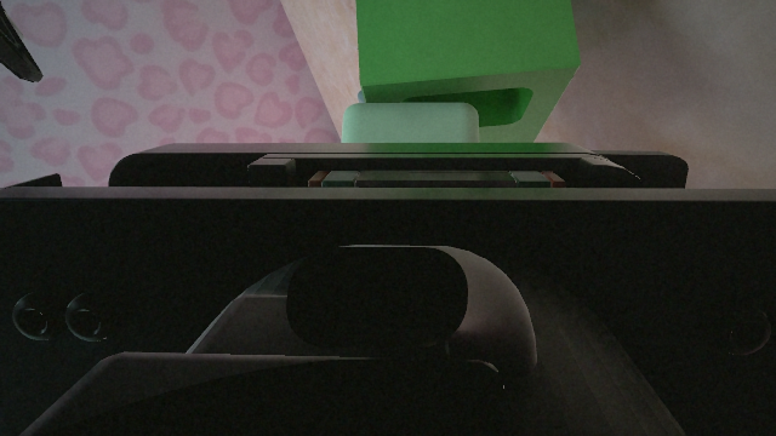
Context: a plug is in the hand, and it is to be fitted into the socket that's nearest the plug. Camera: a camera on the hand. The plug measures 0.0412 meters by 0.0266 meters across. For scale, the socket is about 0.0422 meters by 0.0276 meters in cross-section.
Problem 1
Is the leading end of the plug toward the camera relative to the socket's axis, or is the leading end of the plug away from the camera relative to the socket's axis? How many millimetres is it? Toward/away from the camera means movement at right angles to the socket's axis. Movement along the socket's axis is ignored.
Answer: Toward, 5.5 mm
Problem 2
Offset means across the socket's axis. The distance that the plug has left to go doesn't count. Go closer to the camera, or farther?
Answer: Farther.
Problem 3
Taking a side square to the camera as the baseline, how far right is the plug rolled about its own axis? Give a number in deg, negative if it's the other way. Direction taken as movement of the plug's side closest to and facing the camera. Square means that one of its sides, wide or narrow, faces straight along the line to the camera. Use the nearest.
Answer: -1
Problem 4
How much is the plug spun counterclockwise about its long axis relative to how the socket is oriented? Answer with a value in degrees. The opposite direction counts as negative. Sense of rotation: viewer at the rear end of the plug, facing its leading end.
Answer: -1
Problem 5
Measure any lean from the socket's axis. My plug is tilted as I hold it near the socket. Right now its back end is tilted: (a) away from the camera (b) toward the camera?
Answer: b
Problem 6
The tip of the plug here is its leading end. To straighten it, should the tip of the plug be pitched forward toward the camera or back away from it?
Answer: The tip should be pitched forward toward the camera.
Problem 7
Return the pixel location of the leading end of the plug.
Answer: [410, 121]
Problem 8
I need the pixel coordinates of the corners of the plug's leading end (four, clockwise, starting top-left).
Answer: [343, 99], [478, 99], [468, 140], [353, 140]
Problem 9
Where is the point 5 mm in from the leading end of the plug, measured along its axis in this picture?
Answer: [410, 135]
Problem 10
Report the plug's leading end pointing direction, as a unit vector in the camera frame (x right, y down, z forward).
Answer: [0.03, -0.94, 0.33]
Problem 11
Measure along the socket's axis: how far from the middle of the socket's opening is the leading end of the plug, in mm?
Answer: 3.8 mm
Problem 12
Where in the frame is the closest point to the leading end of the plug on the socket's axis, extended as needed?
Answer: [464, 122]
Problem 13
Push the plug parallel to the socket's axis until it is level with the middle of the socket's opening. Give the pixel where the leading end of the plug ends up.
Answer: [409, 110]
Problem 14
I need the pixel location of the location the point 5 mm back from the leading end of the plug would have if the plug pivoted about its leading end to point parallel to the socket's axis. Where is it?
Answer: [411, 136]
